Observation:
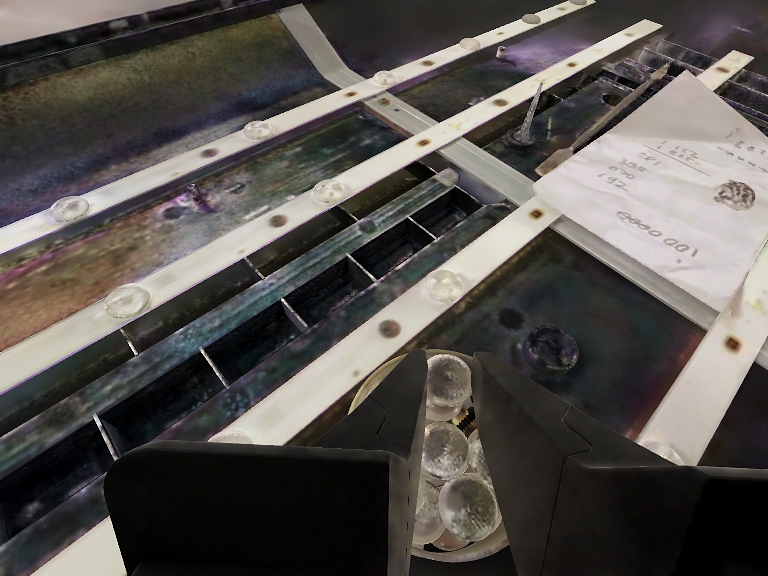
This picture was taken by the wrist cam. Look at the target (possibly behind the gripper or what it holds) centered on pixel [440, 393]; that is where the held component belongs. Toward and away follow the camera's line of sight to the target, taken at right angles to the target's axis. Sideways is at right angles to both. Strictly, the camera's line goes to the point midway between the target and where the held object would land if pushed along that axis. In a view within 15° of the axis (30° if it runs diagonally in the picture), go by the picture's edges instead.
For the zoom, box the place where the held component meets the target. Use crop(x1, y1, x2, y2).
crop(390, 340, 500, 450)
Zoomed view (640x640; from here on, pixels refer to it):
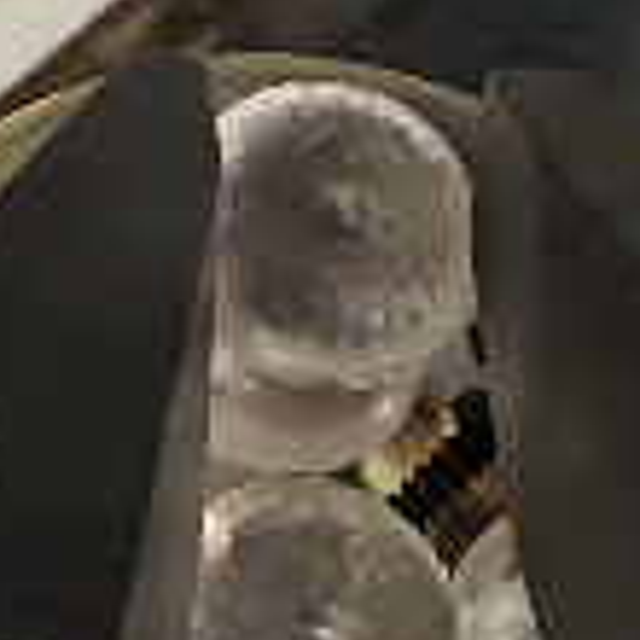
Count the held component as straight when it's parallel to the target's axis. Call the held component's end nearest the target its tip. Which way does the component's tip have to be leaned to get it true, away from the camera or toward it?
Toward
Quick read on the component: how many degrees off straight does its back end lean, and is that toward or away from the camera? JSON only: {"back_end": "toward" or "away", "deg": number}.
{"back_end": "toward", "deg": 6}
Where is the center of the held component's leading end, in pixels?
[324, 236]
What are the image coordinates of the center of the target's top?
[291, 310]
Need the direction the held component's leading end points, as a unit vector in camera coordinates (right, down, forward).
[0.01, 0.50, 0.86]
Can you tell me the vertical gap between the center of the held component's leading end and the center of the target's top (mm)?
10 mm
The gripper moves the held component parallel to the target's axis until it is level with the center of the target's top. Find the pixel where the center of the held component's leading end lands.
[292, 309]
